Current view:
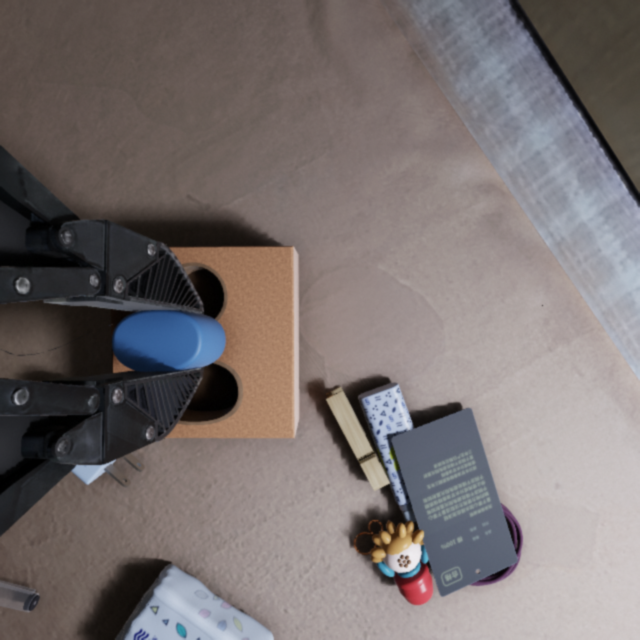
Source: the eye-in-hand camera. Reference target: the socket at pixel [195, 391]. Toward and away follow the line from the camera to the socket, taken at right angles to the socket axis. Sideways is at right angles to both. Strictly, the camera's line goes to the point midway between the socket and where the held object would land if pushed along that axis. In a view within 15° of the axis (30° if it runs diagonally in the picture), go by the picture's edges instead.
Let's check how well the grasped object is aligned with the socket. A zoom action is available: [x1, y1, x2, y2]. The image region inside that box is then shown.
[50, 210, 320, 480]
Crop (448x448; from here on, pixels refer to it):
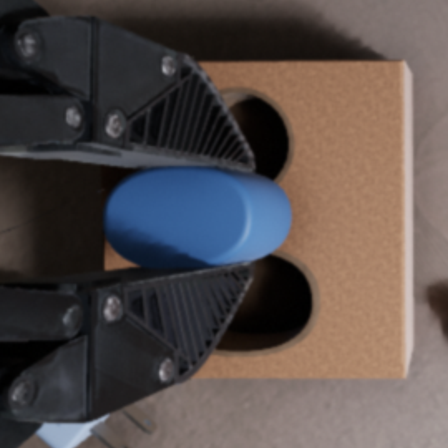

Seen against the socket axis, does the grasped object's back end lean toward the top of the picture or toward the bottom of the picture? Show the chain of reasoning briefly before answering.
Leading end at (223,216)
30 mm back along its center line: (181,217)
If it were straight, that would be at (183,227)
The difference has a component of 10.6 px toward the top of the picture
At about 3.88 px/mm, that's 10.6 / 3.88 = 2.7 mm
Its back end leans asin(2.7 / 30) = 5° that way, so its leading end points toward the bottom of the picture
Answer: up

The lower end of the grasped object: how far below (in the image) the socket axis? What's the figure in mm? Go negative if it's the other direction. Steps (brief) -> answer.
Leading end at (223,216), socket at (240,301)
Gap along the axis ≈ 4.8 mm
Pushed straight in, it lands at (229,215)
Its miss has a component of 82.7 px toward the top of the picture
Scale that way ≈ 3.22 px/mm
Offset = 82.7 / 3.22 = 25.7 mm
Answer: -25.7

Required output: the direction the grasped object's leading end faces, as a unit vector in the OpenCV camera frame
[0.04, 0.05, 1.00]
